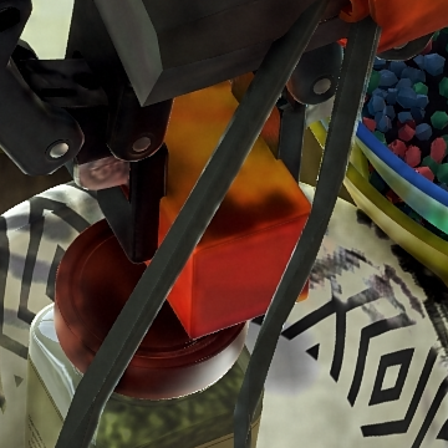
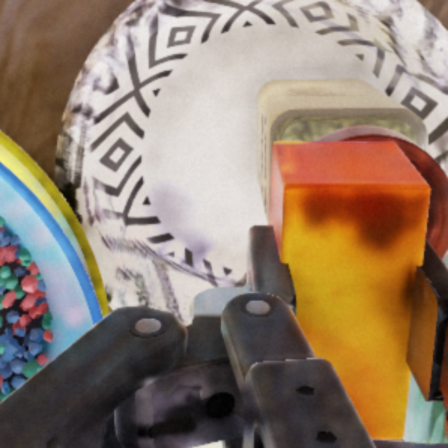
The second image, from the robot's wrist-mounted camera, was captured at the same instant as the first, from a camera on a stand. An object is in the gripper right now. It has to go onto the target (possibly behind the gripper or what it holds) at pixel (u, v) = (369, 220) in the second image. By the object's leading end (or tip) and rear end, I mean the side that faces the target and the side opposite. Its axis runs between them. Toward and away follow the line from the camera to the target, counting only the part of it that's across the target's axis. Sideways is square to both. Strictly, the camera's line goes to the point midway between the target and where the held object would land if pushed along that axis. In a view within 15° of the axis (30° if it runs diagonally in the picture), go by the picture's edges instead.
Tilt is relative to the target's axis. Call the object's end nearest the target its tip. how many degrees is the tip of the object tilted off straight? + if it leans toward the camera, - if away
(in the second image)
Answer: +5°
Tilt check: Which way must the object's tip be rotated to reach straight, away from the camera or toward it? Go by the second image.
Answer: The tip must be rotated 5° away from the camera.
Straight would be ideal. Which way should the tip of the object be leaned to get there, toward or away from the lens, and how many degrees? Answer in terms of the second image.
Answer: Away from the lens, 5°
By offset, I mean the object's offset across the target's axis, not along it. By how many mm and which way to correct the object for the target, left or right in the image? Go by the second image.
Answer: 13.5 mm right
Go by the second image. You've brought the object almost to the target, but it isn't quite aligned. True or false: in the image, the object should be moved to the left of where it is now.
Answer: False
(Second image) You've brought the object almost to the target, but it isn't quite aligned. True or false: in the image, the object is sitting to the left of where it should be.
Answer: True
